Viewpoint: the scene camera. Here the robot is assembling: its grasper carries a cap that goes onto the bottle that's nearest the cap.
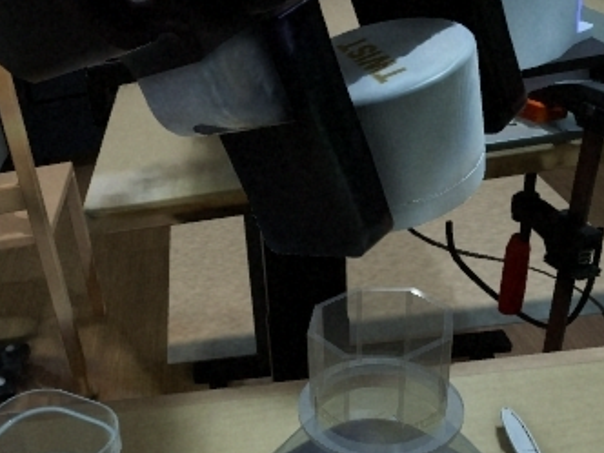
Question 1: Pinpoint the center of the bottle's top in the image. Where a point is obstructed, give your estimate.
(379, 320)
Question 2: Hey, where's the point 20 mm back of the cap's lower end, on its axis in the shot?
(371, 68)
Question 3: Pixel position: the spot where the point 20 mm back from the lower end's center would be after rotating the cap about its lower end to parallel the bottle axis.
(386, 59)
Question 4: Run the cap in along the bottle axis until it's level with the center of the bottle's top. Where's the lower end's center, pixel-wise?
(381, 303)
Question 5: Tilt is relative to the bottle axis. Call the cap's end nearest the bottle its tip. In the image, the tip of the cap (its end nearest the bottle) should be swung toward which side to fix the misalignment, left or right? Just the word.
left
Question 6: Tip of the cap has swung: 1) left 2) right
2
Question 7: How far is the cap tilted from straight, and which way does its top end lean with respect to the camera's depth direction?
8 degrees, top end toward the camera
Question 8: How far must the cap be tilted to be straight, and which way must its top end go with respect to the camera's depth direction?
8 degrees, top end away from the camera
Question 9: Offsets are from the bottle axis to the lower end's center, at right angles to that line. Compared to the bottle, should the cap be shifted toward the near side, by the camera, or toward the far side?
Toward the near side, 6.1 mm.
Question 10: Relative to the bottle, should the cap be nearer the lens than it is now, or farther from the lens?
Nearer
